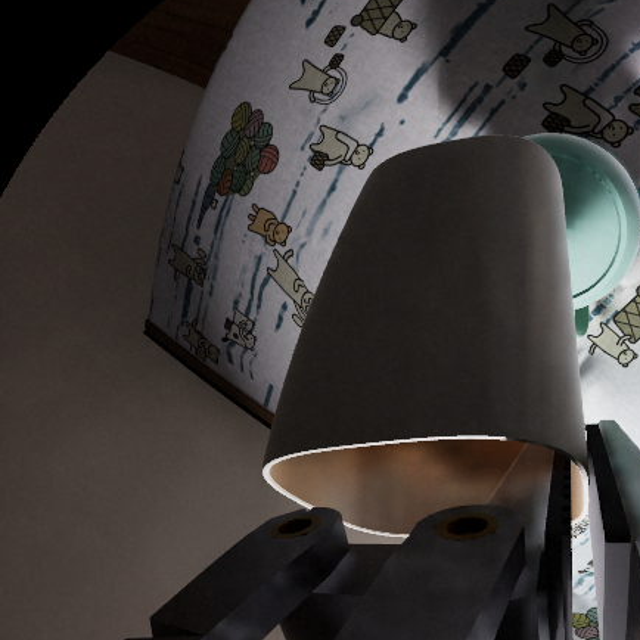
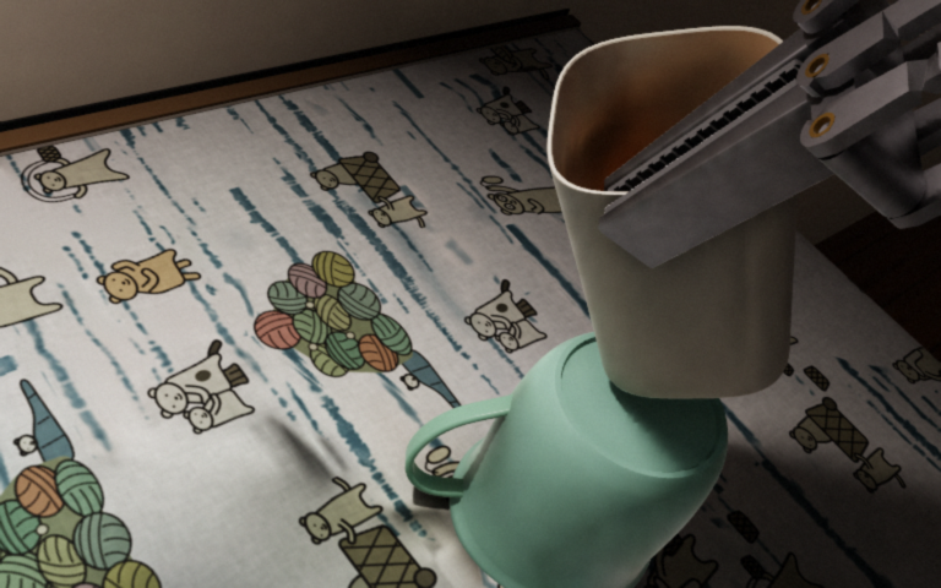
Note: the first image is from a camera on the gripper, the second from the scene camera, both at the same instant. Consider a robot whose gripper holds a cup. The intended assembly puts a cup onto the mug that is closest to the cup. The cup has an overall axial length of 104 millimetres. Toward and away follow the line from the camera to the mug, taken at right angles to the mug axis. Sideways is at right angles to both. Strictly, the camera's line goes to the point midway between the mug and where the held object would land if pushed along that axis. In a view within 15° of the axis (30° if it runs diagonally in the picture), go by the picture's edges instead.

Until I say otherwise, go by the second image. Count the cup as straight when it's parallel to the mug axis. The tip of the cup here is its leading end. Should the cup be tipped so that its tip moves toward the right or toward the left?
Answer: Its tip should move toward the left.

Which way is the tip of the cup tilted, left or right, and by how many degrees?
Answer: Right, 24 degrees

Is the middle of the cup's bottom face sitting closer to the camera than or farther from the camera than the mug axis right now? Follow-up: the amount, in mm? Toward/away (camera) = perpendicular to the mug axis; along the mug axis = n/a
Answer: 24.4 mm farther

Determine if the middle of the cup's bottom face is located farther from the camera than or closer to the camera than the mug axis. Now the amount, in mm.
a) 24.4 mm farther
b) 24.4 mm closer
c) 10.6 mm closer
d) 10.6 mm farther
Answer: a

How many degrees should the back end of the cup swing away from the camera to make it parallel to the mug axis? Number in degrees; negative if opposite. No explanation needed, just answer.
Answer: +21

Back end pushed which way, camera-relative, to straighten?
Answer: Away from the camera.
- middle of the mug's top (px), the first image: [543, 228]
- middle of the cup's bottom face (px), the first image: [468, 216]
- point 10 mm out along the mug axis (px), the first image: [539, 232]
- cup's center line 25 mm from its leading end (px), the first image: [461, 261]
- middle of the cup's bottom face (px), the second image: [693, 325]
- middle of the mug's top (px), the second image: [642, 400]
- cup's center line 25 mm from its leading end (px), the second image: [688, 281]
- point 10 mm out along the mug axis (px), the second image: [654, 384]
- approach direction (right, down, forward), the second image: [-0.31, 0.64, 0.70]
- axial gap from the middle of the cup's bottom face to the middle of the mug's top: 22.1 mm
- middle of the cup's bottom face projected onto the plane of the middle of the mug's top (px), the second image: [665, 361]
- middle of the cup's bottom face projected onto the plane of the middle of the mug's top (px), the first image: [485, 210]

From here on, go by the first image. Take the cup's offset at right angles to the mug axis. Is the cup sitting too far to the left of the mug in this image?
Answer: Yes
